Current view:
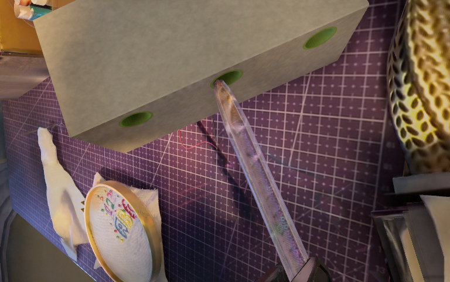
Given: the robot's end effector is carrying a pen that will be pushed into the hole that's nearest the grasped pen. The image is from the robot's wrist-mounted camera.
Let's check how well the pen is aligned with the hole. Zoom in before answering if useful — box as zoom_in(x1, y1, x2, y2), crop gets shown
zoom_in(140, 40, 290, 190)
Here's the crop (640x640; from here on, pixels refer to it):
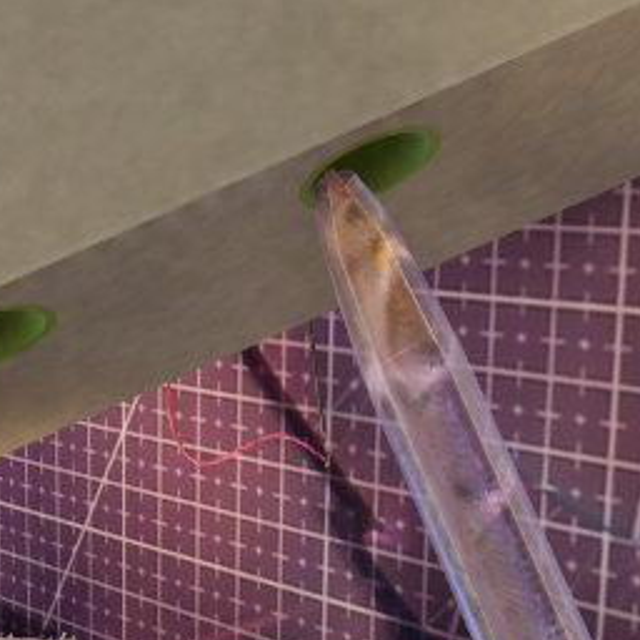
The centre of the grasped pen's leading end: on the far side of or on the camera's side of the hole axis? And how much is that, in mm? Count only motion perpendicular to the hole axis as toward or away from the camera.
Camera's side, 9 mm
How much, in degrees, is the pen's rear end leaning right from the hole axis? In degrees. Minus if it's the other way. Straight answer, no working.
0
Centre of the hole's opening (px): (370,169)
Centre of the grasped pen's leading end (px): (328,169)
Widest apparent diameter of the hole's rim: 130 px
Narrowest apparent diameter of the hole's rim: 48 px
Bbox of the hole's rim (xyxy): [310, 133, 429, 203]
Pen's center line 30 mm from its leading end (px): (474,507)
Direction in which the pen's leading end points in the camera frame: [-0.38, -0.90, 0.19]
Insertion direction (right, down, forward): [-0.38, -0.90, 0.20]
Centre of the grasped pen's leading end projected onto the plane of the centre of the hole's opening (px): (318,145)
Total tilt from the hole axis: 0°
